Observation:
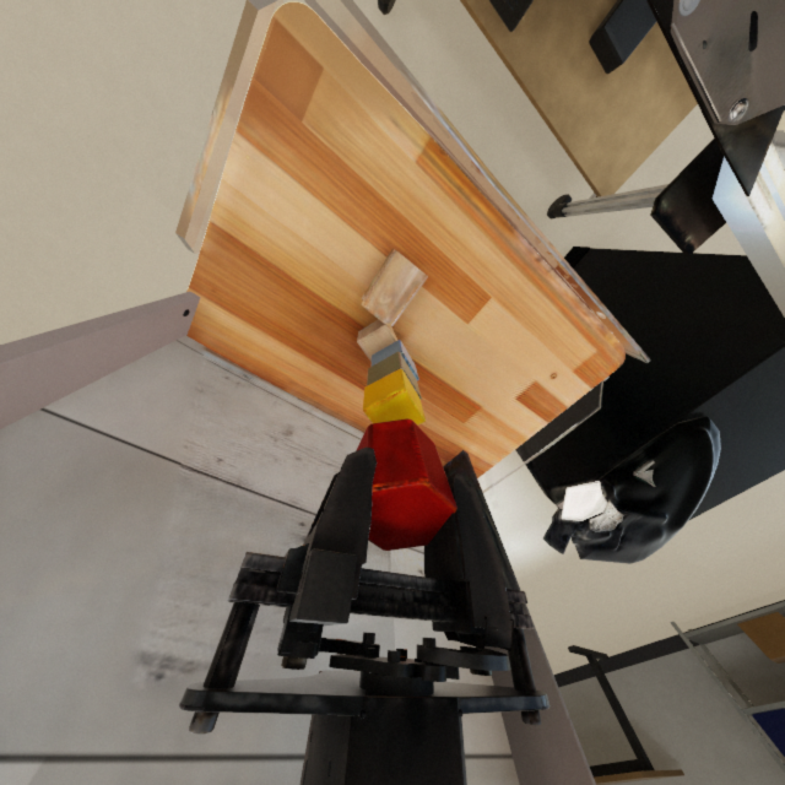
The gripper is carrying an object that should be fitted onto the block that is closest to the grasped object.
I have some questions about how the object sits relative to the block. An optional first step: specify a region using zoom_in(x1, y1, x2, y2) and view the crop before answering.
zoom_in(310, 360, 500, 550)
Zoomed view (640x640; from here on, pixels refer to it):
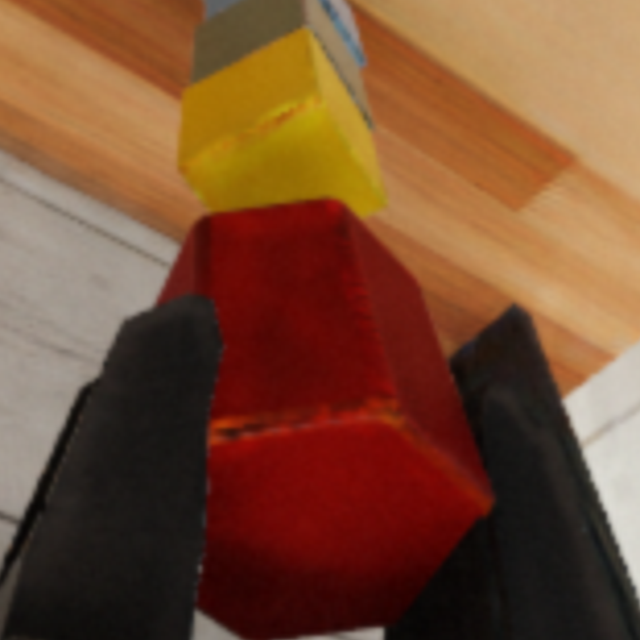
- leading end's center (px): (283, 303)
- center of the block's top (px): (284, 190)
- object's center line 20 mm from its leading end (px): (296, 401)
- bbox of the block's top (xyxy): [174, 96, 390, 273]
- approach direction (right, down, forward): [-0.05, -0.52, 0.86]
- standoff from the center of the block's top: 26.2 mm
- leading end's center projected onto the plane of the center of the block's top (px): (275, 200)

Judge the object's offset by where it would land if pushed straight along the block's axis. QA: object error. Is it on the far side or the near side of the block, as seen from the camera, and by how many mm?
Far side, 2.1 mm

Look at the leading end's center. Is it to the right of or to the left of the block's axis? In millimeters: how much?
left, 1.9 mm

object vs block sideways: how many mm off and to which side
1.9 mm, left

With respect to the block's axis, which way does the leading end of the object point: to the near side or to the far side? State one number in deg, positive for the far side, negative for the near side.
3

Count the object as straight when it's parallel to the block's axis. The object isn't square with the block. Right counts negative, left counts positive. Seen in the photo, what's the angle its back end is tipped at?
-2°

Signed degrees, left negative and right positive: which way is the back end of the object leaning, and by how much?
+2°
